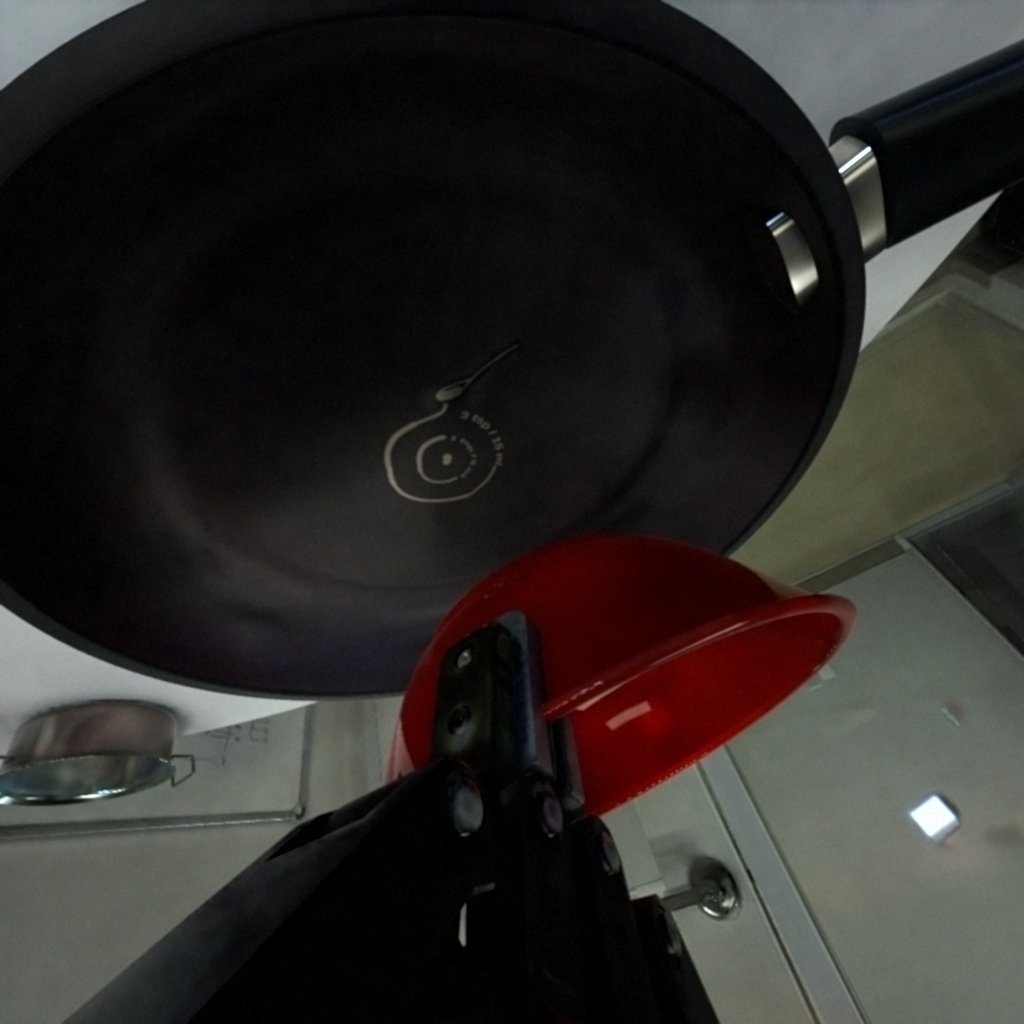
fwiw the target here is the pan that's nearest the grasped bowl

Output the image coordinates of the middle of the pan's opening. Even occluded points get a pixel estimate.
(477, 544)

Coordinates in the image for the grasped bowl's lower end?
(549, 619)

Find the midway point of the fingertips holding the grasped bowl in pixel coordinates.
(501, 642)

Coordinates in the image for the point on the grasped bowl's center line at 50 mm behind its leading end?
(616, 746)

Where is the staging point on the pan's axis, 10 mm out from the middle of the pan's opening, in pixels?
(482, 564)

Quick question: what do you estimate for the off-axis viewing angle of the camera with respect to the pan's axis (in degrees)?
55 degrees

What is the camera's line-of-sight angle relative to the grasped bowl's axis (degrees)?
64 degrees

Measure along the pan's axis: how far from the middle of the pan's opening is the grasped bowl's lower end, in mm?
35 mm

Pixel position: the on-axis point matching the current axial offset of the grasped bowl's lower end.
(497, 620)

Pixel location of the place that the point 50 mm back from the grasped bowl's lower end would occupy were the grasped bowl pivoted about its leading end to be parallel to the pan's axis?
(596, 756)

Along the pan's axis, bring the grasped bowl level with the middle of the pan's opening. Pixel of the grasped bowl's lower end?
(524, 548)

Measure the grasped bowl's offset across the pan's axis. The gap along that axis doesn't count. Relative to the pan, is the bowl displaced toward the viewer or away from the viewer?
Away from the viewer

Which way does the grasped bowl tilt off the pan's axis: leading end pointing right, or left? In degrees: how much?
Left, 8 degrees

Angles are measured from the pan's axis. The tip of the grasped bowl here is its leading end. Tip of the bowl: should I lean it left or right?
Right.

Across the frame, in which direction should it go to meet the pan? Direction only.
left

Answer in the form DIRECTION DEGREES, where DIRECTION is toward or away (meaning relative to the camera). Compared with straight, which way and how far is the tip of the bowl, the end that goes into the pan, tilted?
away 3

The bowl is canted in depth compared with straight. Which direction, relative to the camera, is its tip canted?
Away from the camera
